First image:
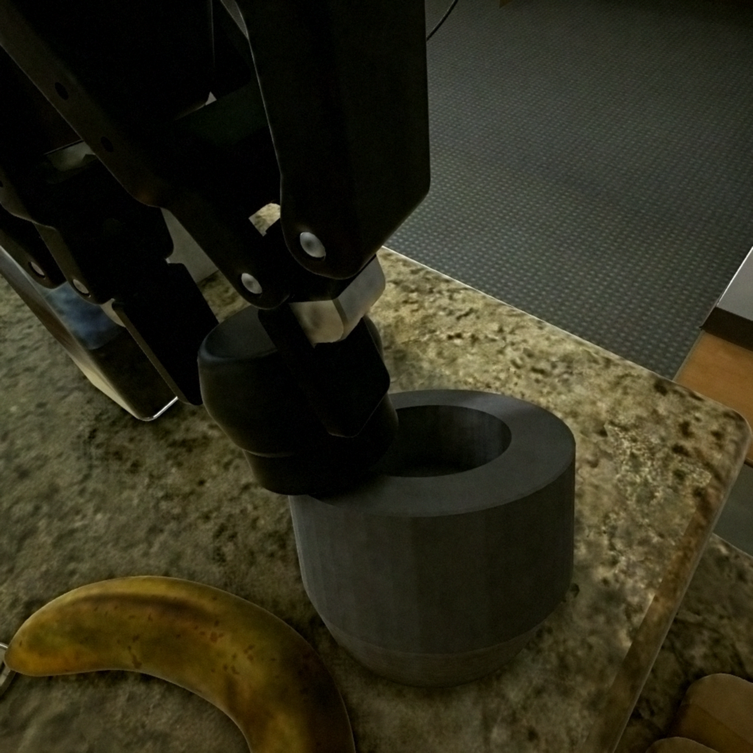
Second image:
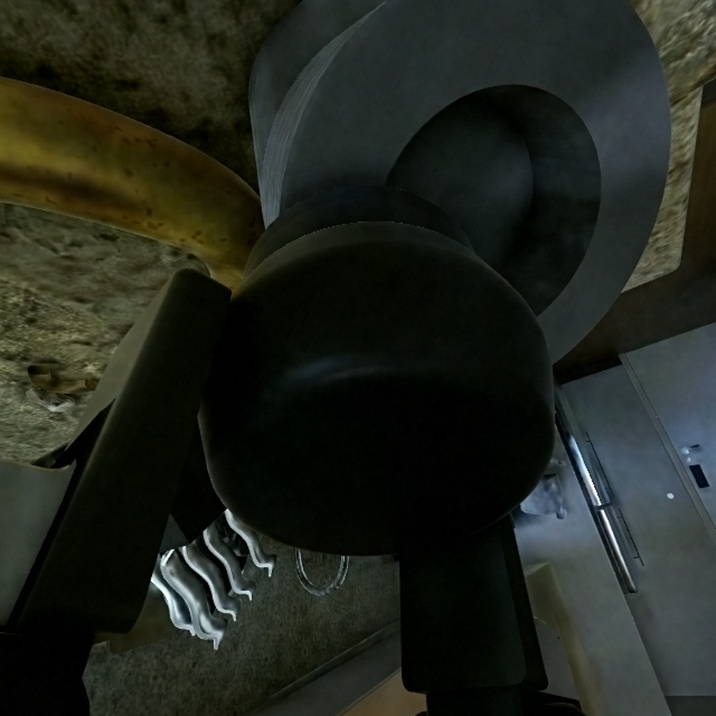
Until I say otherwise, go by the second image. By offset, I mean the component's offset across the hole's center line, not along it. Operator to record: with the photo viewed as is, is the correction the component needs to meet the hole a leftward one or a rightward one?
Rightward

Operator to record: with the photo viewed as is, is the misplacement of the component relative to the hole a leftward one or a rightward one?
Leftward

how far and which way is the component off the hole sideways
33 mm left

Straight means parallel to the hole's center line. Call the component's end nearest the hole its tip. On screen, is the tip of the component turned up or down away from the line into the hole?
up

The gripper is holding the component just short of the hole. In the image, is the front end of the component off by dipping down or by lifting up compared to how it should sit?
up

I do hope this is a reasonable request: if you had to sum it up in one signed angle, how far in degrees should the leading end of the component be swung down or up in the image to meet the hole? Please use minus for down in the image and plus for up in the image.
-12°

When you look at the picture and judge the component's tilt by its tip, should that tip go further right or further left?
The tip should go further left.

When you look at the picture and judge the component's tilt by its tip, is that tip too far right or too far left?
The tip is too far right.

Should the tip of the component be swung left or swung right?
It should be swung left.

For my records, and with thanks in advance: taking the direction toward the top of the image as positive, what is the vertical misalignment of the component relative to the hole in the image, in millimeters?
-10 mm

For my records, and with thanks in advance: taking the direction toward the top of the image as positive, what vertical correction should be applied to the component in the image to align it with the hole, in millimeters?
+10 mm

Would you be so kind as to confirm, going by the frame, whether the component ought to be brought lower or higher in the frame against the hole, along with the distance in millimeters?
Higher, 10 mm
